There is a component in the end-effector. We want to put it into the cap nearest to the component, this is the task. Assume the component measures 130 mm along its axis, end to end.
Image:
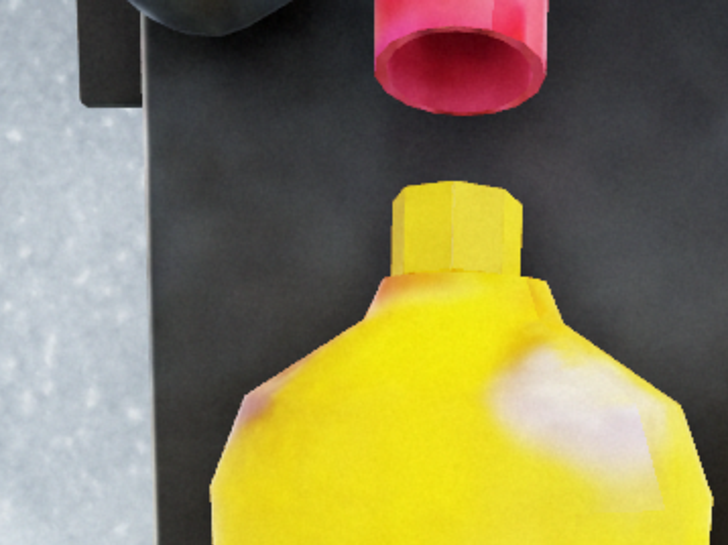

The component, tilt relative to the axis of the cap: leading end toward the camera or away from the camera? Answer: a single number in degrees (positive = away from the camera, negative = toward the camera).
0
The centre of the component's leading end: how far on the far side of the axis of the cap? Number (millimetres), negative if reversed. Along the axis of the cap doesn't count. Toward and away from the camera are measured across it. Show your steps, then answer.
Leading end at (457, 204), cap at (459, 74)
Gap along the axis ≈ 14.5 mm
Pushed straight in, it lands at (461, 72)
Its miss has a component of 2.9 px toward the camera
Scale that way ≈ 4.72 px/mm
Offset = 2.9 / 4.72 = 0.6 mm
So: -0.6
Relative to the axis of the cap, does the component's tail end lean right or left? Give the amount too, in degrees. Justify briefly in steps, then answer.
Leading end at (457, 204)
30 mm back along its center line: (451, 457)
If it were straight, that would be at (448, 457)
The difference has a component of 2.4 px right
At about 8.02 px/mm, that's 2.4 / 8.02 = 0.3 mm
Its tail end leans asin(0.3 / 30) = 1° that way, so its leading end points left
So: Right, 1 deg
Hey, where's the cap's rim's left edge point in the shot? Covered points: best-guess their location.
(386, 70)
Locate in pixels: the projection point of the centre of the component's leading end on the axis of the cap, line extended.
(455, 205)
